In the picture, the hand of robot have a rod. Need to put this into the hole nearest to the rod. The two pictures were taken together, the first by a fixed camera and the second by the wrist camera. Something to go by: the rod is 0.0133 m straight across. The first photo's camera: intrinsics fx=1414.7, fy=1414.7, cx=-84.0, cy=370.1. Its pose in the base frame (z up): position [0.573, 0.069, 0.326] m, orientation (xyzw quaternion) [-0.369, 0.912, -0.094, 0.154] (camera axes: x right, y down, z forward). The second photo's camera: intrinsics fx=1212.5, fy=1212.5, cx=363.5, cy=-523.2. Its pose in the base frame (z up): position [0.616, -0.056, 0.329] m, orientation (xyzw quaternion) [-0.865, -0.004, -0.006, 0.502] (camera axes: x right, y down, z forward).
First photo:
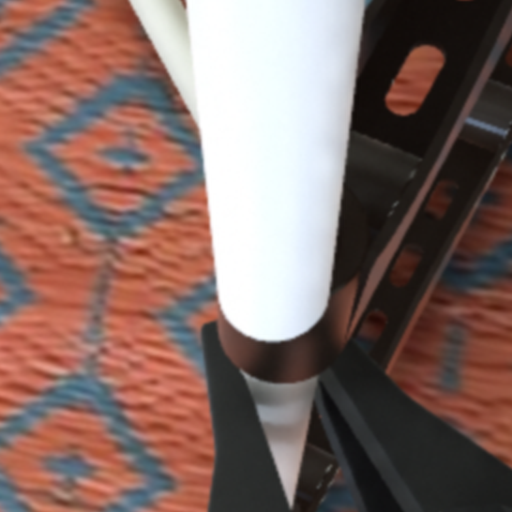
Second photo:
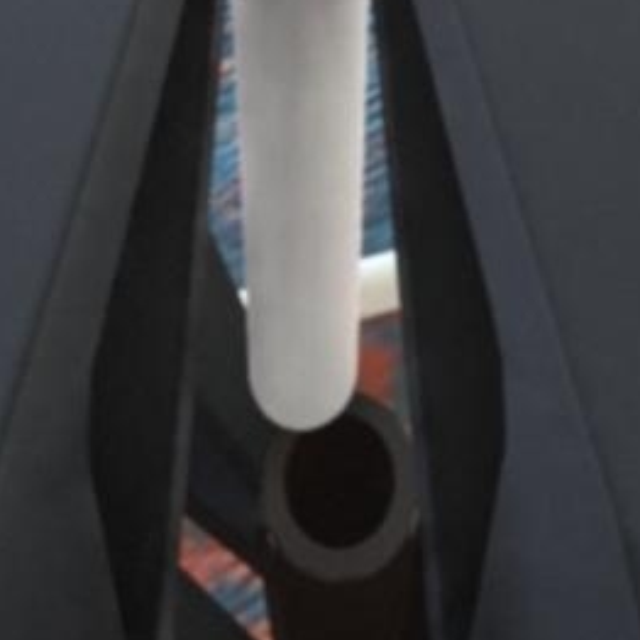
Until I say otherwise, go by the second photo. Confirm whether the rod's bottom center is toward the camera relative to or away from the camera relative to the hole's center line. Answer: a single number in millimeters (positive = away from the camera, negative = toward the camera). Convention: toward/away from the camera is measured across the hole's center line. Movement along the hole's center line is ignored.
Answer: 9.2
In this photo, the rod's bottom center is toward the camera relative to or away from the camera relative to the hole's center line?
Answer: Away
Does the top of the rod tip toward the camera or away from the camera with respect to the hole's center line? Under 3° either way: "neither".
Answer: neither
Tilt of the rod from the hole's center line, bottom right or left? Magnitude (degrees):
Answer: 0°
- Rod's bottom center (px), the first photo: [273, 289]
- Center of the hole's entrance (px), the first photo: [292, 234]
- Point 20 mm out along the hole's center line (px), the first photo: [298, 169]
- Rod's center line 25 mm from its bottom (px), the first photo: [273, 214]
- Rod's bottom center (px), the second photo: [303, 367]
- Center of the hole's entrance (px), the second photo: [339, 478]
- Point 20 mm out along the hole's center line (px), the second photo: [340, 397]
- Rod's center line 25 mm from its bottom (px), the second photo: [302, 251]
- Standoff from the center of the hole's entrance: 6.4 mm
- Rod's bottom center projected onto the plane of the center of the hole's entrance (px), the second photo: [303, 392]
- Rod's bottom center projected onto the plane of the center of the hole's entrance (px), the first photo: [272, 306]
